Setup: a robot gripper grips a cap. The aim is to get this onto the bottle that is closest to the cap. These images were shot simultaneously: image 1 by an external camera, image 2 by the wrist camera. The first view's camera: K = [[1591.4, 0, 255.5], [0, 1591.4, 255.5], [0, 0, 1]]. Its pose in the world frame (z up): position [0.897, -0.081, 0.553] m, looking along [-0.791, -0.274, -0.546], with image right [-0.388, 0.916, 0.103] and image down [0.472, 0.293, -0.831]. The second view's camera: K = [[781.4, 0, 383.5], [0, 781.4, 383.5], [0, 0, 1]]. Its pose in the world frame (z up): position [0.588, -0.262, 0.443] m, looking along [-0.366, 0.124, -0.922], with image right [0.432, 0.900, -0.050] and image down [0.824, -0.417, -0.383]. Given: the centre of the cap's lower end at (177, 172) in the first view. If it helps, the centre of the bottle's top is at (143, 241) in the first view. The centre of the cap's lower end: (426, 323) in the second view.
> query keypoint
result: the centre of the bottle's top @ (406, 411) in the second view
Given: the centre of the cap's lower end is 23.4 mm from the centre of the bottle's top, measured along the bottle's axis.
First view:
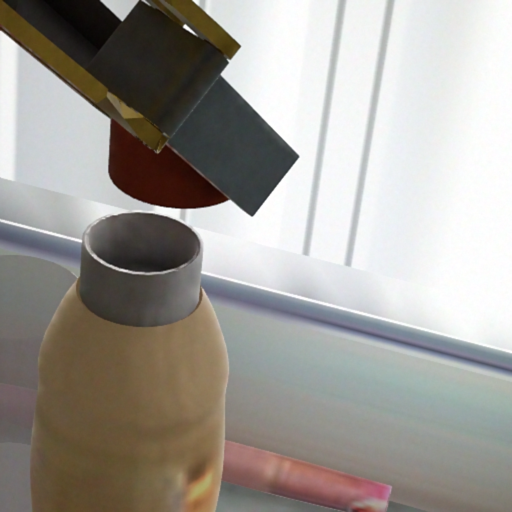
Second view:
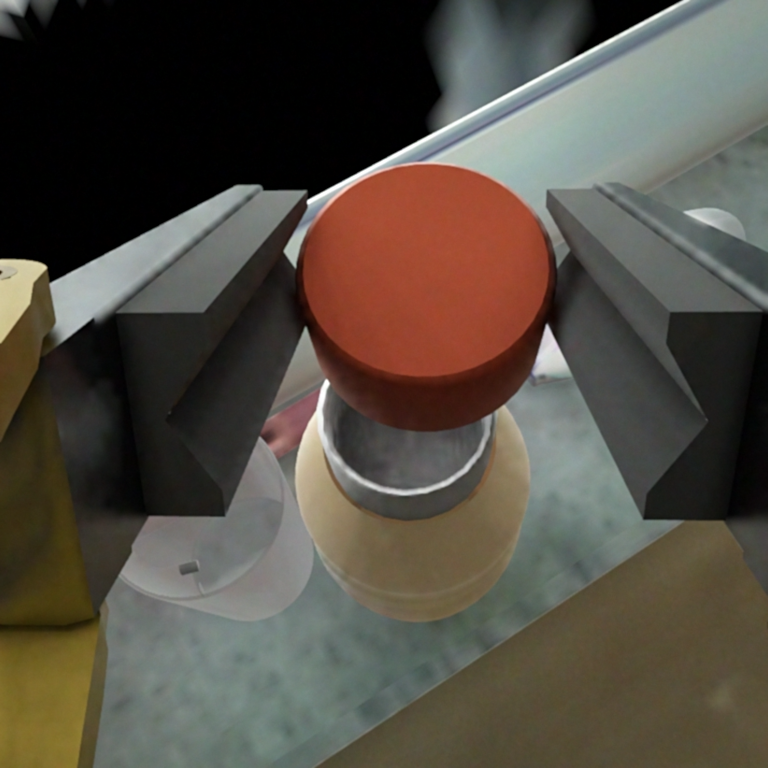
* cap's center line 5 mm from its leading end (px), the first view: (178, 157)
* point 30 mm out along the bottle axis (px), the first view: (149, 153)
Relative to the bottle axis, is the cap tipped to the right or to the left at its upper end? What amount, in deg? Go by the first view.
left, 1°
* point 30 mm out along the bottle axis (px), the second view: (402, 346)
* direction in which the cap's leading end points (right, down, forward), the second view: [0.06, 0.38, 0.92]
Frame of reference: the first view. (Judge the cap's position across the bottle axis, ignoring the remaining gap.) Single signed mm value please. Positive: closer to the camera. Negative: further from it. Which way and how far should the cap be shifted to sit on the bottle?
1.8
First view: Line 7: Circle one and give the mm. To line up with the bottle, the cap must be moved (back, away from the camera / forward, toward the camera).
Forward, toward the camera, 1.8 mm
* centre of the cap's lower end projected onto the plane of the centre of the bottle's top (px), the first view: (171, 240)
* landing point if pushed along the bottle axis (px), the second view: (426, 376)
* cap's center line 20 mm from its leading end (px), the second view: (424, 263)
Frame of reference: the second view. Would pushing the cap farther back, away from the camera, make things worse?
Yes
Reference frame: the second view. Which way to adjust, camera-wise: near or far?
Near.
